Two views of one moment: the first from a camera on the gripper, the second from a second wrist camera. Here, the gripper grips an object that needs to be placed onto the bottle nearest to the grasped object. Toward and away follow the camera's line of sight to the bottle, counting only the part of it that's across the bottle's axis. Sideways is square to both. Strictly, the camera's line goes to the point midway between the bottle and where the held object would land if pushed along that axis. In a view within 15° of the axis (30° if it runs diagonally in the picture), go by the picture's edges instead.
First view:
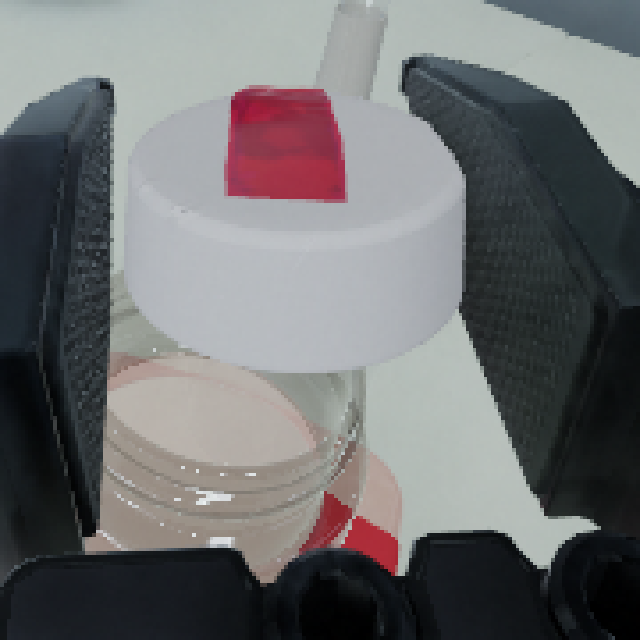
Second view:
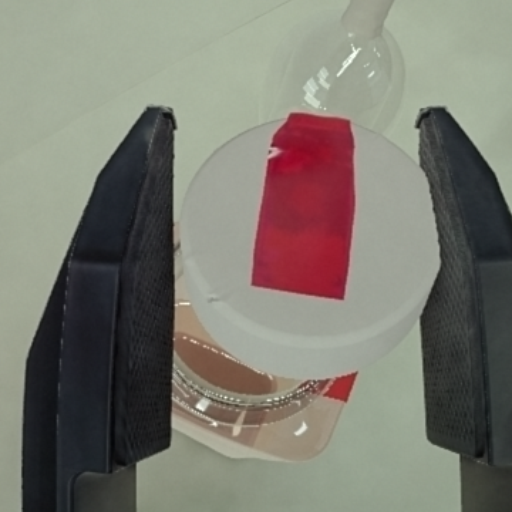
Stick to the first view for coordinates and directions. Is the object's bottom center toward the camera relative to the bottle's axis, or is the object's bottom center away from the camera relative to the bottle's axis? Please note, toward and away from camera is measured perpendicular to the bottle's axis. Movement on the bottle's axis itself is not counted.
Away
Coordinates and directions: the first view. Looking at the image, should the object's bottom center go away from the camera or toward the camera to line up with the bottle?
Toward
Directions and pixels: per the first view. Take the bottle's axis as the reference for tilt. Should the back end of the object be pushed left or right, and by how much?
Right, 11°
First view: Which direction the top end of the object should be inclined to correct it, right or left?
It should be inclined to the right.
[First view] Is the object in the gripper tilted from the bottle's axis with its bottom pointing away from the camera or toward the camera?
Toward
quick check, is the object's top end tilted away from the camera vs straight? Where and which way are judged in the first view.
yes
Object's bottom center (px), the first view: (292, 258)
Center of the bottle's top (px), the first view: (221, 345)
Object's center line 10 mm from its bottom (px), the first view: (293, 184)
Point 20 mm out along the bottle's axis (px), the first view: (249, 206)
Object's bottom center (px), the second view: (308, 259)
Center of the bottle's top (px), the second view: (254, 303)
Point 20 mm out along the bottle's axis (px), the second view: (273, 265)
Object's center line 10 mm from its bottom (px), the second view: (312, 230)
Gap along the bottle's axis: 9.8 mm
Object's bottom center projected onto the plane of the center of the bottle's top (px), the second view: (296, 278)
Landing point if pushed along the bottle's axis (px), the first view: (277, 320)
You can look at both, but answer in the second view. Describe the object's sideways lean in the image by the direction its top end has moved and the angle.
Left, 11°
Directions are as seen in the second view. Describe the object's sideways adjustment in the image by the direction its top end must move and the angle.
Right, 11°
